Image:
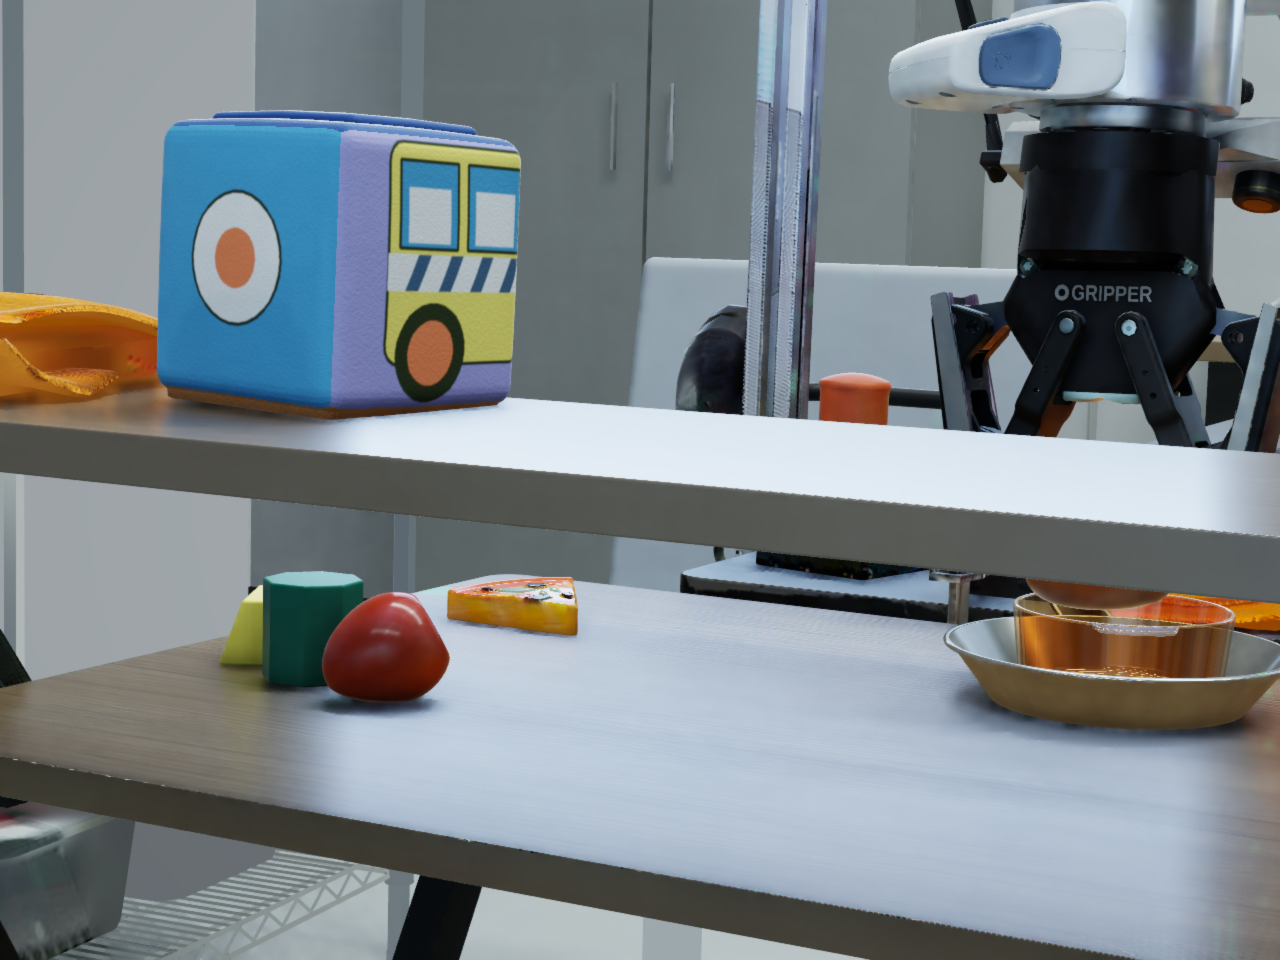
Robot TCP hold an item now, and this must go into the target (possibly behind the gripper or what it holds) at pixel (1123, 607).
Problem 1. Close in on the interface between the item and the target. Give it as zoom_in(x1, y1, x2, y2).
zoom_in(780, 340, 1280, 840)
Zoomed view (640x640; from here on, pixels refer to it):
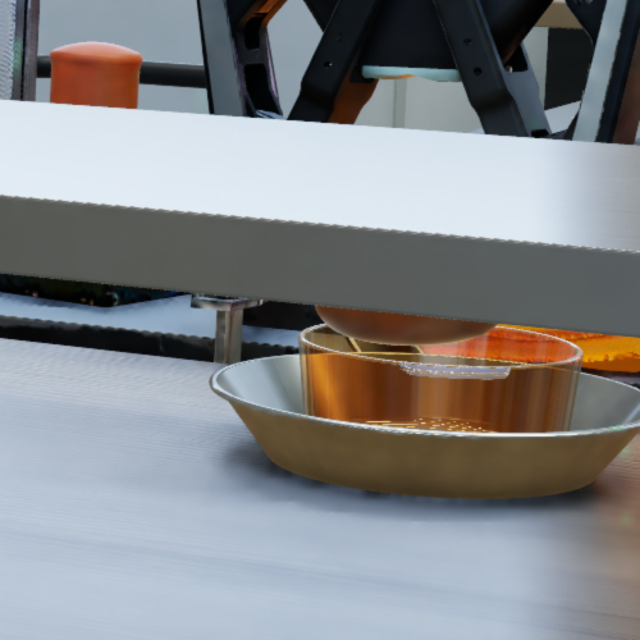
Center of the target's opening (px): (439, 342)
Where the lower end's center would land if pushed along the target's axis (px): (407, 344)
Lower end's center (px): (407, 328)

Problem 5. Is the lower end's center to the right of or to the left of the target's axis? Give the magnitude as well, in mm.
10 mm left

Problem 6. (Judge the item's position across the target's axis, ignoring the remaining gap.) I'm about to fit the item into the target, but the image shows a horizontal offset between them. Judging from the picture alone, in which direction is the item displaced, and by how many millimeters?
Left, 10 mm.

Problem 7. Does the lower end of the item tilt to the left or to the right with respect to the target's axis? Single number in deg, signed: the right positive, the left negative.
+1

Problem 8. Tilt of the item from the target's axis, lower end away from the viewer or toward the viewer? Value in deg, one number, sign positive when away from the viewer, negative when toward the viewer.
+7

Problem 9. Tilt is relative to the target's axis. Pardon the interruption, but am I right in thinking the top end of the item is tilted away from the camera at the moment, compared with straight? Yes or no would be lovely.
No

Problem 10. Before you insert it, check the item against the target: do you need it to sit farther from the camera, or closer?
Farther
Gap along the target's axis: 5 mm
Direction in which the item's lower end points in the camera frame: [0.02, 0.97, 0.23]
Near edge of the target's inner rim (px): (439, 364)
